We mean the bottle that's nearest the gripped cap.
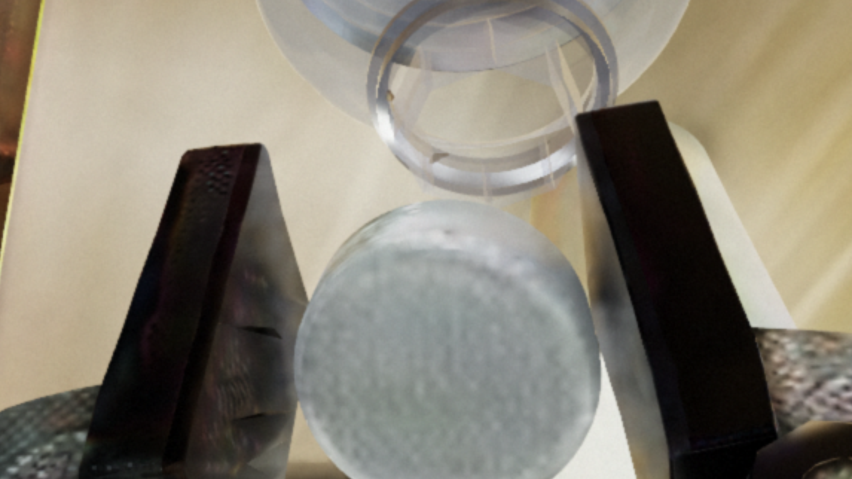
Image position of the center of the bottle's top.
(490, 138)
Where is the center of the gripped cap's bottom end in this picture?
(450, 335)
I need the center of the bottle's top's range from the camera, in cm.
13.5 cm
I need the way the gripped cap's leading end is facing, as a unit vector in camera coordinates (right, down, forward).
[0.07, -0.37, 0.93]
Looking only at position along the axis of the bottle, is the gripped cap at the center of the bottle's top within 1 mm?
no
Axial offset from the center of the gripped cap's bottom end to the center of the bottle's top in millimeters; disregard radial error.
31 mm
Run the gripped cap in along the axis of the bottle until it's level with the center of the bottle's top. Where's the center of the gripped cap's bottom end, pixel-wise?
(439, 128)
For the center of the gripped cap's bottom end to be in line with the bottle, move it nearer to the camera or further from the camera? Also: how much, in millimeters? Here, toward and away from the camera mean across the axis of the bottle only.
further, 2 mm
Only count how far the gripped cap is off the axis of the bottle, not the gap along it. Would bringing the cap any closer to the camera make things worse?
Yes
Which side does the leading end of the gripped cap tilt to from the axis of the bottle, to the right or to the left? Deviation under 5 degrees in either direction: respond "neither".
neither
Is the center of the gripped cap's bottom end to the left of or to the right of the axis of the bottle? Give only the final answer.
left
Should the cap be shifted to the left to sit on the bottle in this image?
No
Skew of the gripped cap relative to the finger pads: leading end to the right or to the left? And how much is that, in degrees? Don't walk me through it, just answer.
left, 1.1 degrees
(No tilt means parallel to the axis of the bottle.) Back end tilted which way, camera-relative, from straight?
Toward the camera.
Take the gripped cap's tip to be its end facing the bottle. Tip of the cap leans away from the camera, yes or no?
Yes
